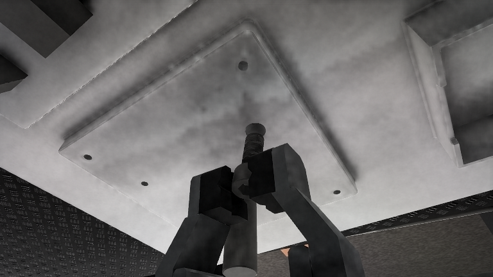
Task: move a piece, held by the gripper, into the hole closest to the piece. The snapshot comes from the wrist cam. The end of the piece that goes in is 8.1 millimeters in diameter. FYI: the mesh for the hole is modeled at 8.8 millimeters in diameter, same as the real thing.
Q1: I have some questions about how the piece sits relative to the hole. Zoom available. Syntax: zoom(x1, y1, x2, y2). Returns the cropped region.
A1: zoom(200, 100, 300, 200)
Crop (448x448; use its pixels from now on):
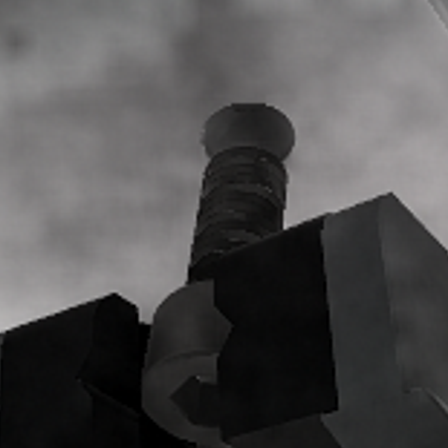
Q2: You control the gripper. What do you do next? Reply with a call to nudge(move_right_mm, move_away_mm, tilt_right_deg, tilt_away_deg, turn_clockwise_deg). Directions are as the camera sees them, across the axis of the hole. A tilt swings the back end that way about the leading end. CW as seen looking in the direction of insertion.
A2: nudge(0.2, -3.5, 5, 3, 0)
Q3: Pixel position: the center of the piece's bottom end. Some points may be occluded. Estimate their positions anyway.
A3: (246, 174)
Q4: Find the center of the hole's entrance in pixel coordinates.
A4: (248, 138)
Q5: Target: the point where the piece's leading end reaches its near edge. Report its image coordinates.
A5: (245, 142)
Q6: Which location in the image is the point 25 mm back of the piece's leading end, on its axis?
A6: (220, 370)
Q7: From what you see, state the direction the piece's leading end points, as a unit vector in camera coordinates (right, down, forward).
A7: [0.11, -0.65, 0.75]
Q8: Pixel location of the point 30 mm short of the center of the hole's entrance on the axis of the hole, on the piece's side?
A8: (251, 389)
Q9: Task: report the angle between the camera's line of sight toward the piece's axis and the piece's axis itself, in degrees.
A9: 41 deg
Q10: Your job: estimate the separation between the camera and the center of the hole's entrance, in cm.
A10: 12.4 cm
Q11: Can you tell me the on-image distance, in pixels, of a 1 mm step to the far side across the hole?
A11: 7.6
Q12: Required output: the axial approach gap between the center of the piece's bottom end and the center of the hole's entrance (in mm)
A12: 1.4 mm
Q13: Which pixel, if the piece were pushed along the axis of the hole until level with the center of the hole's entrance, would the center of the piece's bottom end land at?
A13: (246, 164)
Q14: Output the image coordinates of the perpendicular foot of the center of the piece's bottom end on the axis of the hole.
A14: (248, 148)
